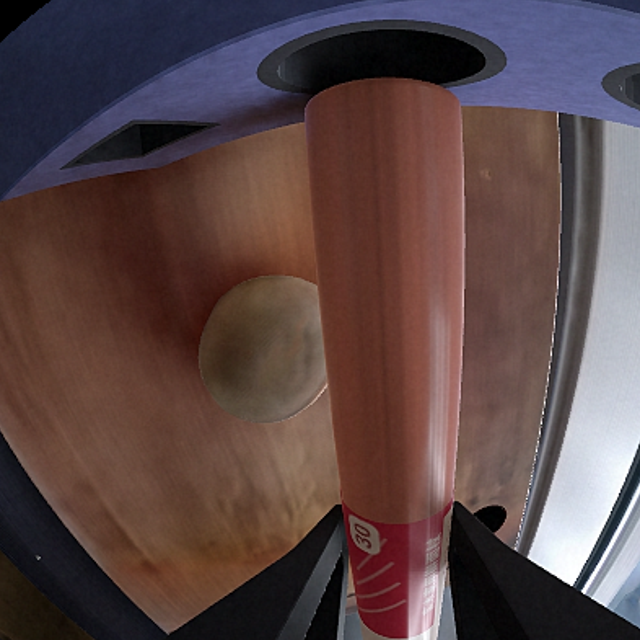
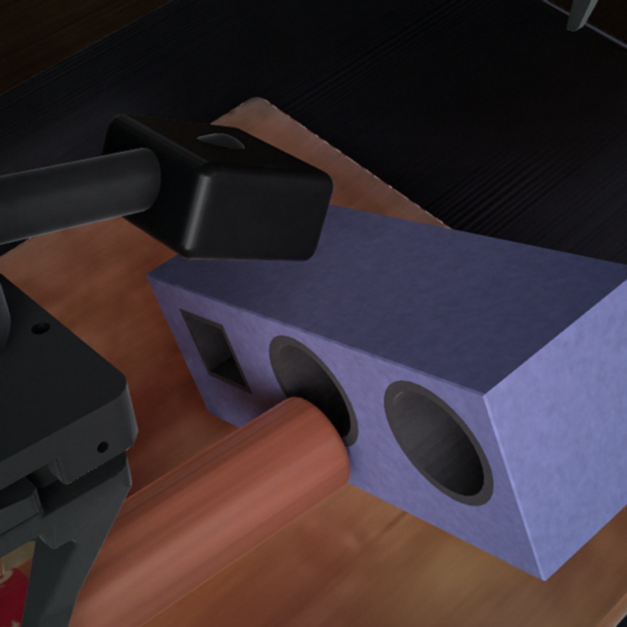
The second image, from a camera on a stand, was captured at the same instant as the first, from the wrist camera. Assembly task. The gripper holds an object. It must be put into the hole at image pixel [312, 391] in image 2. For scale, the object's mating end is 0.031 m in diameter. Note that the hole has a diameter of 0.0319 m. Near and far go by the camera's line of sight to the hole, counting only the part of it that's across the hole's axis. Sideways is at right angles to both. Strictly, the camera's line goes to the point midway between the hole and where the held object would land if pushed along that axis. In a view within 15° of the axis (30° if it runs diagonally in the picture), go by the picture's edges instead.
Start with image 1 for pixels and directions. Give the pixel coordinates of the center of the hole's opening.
(381, 66)
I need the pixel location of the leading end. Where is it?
(382, 101)
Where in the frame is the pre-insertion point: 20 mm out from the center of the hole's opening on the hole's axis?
(389, 176)
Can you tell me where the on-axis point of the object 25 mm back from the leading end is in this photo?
(387, 211)
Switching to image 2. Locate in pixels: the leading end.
(318, 440)
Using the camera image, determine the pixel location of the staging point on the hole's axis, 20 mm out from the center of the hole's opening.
(259, 430)
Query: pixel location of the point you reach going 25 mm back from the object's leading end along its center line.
(252, 483)
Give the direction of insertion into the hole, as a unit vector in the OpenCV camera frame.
[0.74, -0.52, 0.43]
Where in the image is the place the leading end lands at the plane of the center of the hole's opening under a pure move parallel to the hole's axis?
(322, 437)
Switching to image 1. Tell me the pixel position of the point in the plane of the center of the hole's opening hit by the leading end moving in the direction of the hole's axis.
(381, 93)
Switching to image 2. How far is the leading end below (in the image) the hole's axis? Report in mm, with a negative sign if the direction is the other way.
12.5
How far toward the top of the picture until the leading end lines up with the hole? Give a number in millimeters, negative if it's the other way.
12.5
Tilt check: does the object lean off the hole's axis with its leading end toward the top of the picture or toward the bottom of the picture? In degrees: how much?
3.9° down
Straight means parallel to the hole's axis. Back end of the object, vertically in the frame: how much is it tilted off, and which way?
3.9°, up
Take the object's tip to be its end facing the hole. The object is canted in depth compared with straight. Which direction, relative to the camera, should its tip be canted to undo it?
Toward the camera
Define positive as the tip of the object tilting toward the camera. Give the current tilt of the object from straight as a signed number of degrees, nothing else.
-3.1
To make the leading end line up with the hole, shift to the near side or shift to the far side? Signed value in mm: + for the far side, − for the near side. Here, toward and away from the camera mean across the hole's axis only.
-14.5
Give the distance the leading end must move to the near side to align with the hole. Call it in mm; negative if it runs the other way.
14.5
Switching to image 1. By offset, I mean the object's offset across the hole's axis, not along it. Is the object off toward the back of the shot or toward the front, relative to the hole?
Toward the back
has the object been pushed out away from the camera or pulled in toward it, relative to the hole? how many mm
pushed out away from the camera, 19.1 mm
